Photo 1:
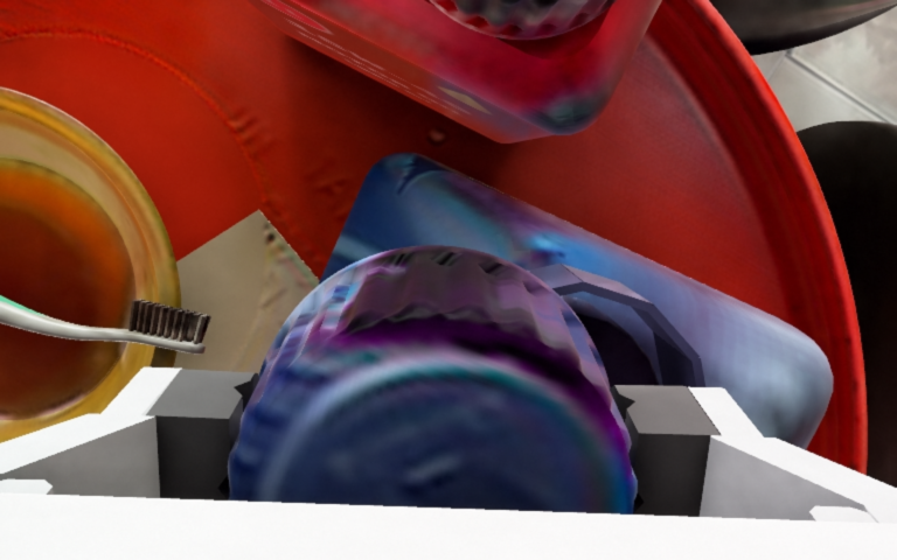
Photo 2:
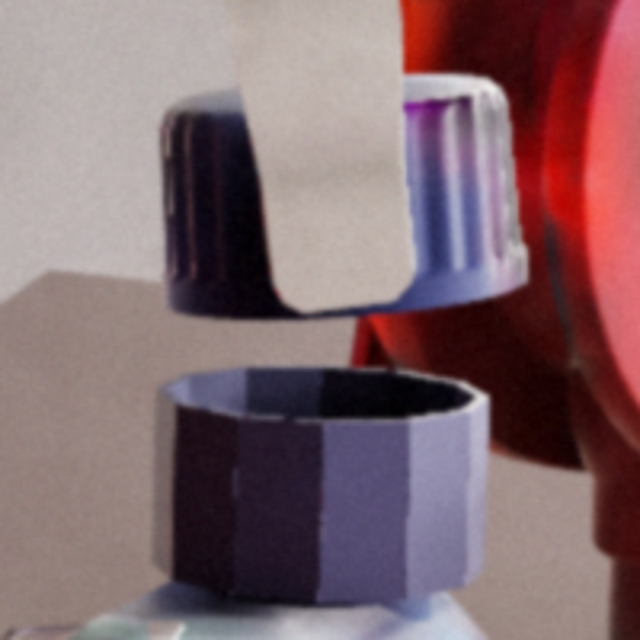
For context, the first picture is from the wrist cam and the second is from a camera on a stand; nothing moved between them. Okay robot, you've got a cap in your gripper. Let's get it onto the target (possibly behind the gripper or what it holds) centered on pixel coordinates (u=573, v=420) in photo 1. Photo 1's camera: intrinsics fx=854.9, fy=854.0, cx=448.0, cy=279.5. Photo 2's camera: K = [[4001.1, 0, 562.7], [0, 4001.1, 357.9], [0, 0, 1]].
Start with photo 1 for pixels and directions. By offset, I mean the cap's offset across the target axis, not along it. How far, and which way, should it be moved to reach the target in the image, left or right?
19.3 mm right

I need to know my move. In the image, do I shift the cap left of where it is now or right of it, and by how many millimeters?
Right of it, 19.3 mm

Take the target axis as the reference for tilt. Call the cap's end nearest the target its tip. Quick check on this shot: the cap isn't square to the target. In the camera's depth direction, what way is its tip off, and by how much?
Toward the camera, 5°

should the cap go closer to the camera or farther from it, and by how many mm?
farther from the camera, 10.0 mm

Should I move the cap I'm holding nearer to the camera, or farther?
I should move it farther.

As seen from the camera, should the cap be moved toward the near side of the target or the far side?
far

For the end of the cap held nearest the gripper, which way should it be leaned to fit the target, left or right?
right

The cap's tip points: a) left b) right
b

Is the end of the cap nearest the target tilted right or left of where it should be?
right
